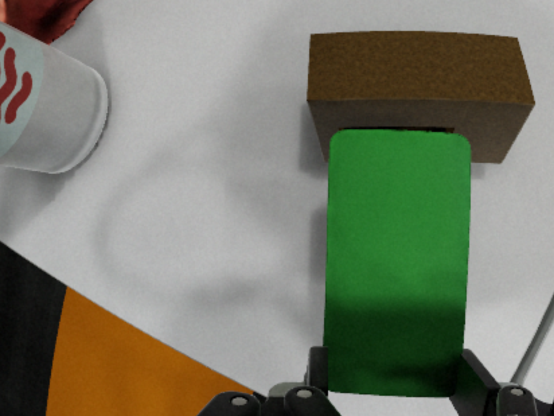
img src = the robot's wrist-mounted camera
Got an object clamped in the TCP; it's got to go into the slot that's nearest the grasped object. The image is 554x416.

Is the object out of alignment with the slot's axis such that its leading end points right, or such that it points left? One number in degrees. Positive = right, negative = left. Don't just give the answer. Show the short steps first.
Leading end at (399, 136)
50 mm back along its center line: (397, 260)
If it were straight, that would be at (404, 256)
The difference has a component of 7.3 px left
At about 2.6 px/mm, that's 7.3 / 2.6 = 2.8 mm
Its tail end leans asin(2.8 / 50) = 3° that way, so its leading end points right
So: 3
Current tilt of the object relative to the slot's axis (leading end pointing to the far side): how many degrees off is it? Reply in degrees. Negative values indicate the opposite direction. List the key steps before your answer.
If it were straight, the object would be seen about 59° from end-on
It's seen about 75° from end-on
Its tail end leans 75 - 59 = 16° to the far side, so its leading end points to the near side
So: -16
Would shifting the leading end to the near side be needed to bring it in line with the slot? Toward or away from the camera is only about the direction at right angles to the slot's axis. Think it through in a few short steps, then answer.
Leading end at (399, 136), slot at (396, 138)
Gap along the axis ≈ 19.4 mm
Pushed straight in, it lands at (397, 98)
Its miss has a component of 39.7 px to the near side
Scale that way ≈ 1.16 px/mm
Offset = 39.7 / 1.16 = 34.2 mm
So: No
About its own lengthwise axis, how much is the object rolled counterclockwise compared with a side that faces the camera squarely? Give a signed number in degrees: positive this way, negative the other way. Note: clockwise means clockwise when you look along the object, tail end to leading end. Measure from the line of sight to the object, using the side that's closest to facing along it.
-3
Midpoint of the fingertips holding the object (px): (389, 365)
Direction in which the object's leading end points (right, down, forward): [0.03, -0.99, -0.10]
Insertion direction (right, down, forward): [0.03, -0.98, 0.18]
